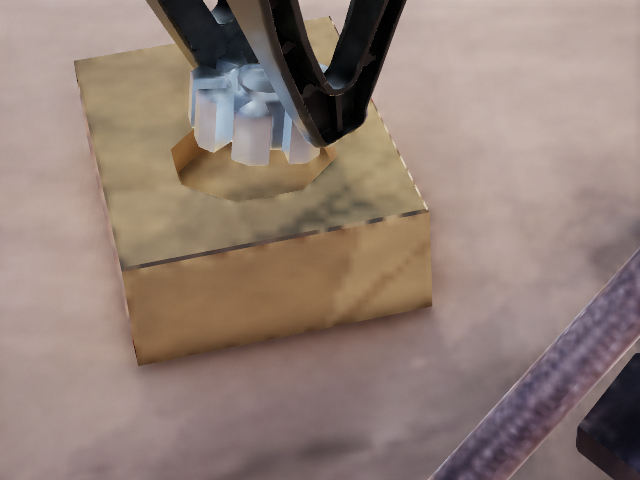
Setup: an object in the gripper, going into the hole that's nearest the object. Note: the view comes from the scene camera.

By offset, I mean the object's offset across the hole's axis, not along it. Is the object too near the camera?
Yes
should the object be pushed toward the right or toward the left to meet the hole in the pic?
toward the left
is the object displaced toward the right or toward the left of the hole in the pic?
toward the right
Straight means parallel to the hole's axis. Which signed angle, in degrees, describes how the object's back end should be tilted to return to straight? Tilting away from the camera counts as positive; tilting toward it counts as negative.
-4°
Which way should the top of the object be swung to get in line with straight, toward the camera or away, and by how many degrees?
Toward the camera, 4°
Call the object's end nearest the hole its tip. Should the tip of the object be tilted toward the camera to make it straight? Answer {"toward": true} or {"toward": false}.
{"toward": false}
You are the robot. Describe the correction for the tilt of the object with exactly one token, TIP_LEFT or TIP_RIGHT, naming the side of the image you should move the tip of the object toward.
TIP_RIGHT
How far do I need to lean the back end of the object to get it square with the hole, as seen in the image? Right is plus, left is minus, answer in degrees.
-9°
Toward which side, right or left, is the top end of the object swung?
right
